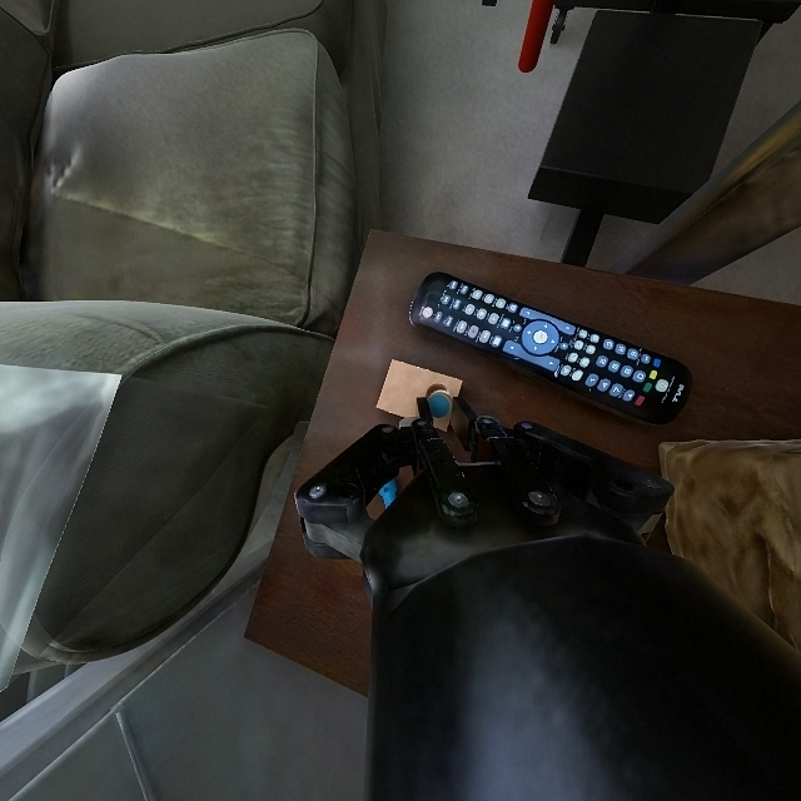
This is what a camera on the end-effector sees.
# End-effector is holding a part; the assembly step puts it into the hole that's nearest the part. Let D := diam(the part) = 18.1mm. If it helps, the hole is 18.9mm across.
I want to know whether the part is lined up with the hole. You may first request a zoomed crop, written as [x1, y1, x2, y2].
[370, 340, 500, 470]
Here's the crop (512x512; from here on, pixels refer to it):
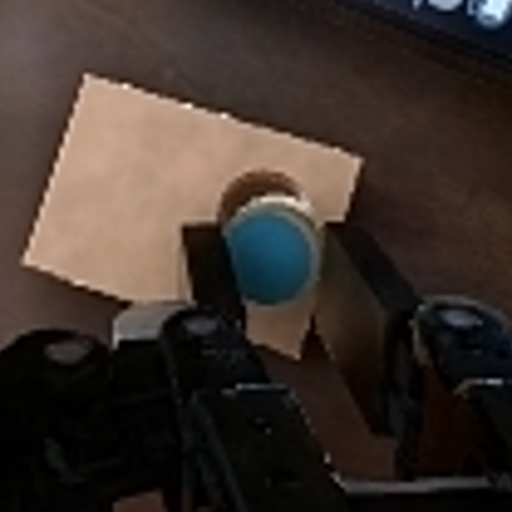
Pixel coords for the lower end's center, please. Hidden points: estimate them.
(275, 241)
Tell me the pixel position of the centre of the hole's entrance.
(263, 216)
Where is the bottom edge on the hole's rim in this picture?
(264, 264)
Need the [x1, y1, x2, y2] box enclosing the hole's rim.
[215, 169, 311, 263]
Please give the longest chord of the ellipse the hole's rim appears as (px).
96 px
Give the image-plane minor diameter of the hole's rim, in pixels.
93 px
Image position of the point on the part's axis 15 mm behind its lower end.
(271, 252)
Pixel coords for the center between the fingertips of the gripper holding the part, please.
(268, 273)
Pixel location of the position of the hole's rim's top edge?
(262, 169)
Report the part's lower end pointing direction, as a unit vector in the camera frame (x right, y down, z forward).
[0.21, -0.12, 0.97]
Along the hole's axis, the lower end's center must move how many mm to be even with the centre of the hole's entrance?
Can't tell exactly from nearly end-on: probably 0 to 14 mm. A look from the side would settle it.
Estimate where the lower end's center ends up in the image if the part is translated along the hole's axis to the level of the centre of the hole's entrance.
(274, 244)
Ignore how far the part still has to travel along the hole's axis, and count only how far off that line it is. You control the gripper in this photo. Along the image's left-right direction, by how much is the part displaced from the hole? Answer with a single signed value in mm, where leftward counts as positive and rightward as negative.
-2.1 mm
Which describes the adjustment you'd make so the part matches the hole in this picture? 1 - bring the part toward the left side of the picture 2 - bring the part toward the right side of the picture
1
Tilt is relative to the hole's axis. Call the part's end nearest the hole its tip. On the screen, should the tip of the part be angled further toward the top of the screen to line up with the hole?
No
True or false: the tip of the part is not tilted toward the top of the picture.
False
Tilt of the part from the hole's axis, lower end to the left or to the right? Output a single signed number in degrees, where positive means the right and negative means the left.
4.9
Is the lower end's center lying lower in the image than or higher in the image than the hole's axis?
lower
